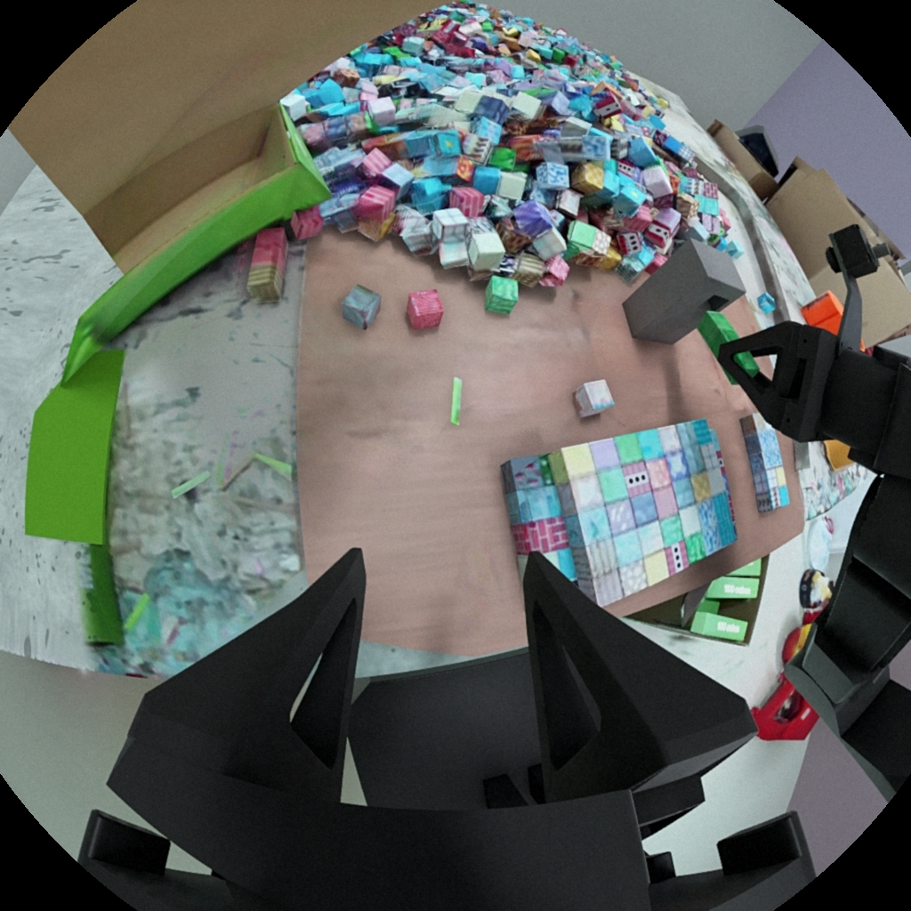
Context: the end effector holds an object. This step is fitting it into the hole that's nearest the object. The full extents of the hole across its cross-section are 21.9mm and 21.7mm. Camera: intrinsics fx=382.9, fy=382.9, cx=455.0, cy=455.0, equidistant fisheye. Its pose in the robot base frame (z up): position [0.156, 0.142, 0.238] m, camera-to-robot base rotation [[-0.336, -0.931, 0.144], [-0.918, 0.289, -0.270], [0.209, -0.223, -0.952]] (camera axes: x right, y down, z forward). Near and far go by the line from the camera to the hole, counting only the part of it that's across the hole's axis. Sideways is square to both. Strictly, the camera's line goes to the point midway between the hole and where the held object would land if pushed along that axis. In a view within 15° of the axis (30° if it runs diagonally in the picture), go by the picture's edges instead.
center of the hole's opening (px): [713, 303]
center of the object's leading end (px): [709, 320]
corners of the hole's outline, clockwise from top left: [697, 307], [714, 294], [730, 300], [713, 312]
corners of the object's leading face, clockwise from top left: [706, 310], [722, 312], [711, 328], [695, 327]
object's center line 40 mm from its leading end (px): [733, 356]
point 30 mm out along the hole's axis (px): [725, 336]
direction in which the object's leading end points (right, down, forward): [-0.16, -0.87, 0.46]
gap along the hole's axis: 10.0 mm
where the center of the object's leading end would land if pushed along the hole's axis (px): [705, 309]
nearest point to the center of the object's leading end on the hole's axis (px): [717, 314]
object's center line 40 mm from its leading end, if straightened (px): [723, 364]

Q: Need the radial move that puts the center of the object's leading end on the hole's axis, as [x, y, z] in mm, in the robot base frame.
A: [-0.1, -0.3, 10.3]

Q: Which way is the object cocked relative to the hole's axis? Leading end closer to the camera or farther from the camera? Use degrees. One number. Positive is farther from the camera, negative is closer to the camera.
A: 7.4

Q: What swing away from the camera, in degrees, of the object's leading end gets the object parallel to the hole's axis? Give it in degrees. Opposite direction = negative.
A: -7.4

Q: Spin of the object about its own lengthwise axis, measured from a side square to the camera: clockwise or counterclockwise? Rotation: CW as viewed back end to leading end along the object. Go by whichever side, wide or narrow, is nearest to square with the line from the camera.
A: counterclockwise

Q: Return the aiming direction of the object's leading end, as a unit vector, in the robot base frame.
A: [0.93, -0.23, -0.28]

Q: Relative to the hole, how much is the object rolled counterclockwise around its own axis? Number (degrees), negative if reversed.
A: 7.2

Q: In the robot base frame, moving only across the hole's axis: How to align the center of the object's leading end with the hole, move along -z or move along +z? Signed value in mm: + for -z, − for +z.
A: -10.3

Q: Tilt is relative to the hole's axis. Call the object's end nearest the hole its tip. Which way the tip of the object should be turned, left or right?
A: It should be turned to the right.

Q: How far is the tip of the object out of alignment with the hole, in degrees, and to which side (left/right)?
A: 14.4 degrees, left
